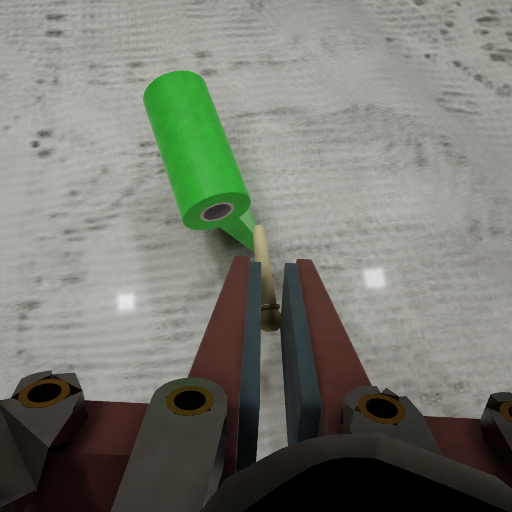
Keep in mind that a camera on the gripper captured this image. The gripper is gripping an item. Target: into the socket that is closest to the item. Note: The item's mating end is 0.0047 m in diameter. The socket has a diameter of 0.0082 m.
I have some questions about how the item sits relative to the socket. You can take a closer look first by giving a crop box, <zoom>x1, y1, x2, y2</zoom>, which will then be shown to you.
<zoom>170, 130, 360, 320</zoom>
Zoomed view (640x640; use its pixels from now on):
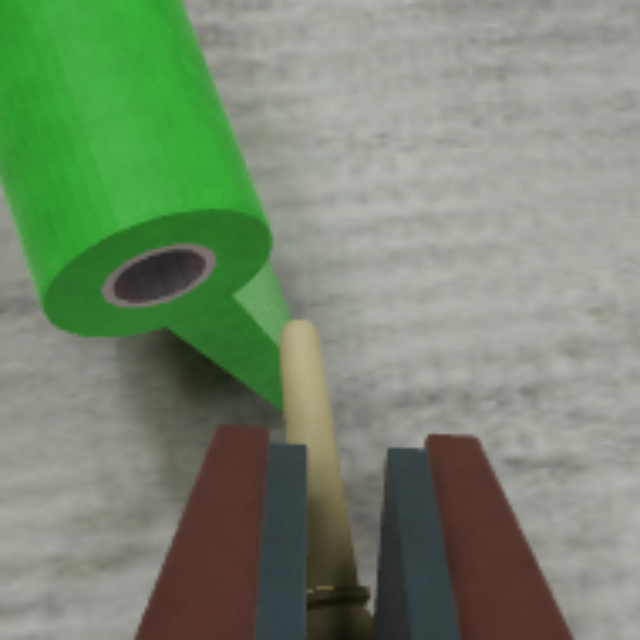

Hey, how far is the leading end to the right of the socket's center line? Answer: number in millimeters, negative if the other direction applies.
9

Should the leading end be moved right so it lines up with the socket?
No

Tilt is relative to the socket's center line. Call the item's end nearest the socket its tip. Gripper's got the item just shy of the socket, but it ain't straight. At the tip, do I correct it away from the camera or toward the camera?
Away

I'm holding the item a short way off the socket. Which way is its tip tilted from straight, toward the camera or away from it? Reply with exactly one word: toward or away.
toward

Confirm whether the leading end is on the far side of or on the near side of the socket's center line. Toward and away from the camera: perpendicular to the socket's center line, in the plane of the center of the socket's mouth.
Far side

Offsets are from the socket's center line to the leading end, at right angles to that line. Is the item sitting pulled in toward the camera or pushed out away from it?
Pushed out away from the camera, 5 mm.

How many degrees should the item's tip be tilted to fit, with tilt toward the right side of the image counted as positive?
-13.3°

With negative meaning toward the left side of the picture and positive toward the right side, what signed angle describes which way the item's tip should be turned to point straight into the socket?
-13.3°
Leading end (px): (296,324)
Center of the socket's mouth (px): (159,276)
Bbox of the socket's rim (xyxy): [112, 250, 205, 302]
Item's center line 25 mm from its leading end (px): (333,617)
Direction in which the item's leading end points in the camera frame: [-0.12, -0.97, 0.23]
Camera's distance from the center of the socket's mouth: 13.6 cm
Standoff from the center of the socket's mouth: 6 mm
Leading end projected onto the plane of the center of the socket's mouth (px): (272,259)
